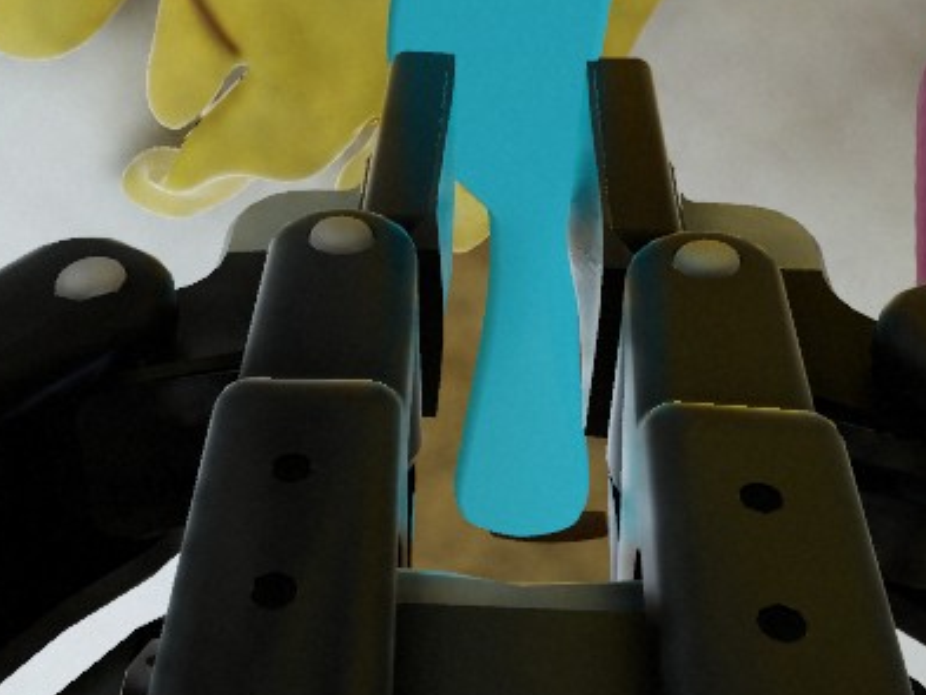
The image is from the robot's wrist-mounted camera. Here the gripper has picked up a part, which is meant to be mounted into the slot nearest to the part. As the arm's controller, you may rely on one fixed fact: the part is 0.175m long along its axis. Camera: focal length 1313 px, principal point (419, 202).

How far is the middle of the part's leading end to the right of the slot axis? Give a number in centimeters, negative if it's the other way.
-0.55
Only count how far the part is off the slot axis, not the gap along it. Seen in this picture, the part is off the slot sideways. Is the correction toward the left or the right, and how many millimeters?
Toward the right, 5.5 mm
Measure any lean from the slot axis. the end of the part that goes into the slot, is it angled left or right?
left
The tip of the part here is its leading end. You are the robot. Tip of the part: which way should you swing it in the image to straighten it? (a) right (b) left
a
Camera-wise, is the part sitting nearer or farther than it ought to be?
nearer
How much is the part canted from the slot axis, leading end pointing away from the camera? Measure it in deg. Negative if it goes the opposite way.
2
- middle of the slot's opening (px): (548, 526)
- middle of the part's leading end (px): (518, 525)
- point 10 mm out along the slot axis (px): (543, 506)
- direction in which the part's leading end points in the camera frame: [0.04, 0.59, 0.81]
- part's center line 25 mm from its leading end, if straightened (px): (500, 467)
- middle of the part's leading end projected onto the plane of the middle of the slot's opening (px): (528, 559)
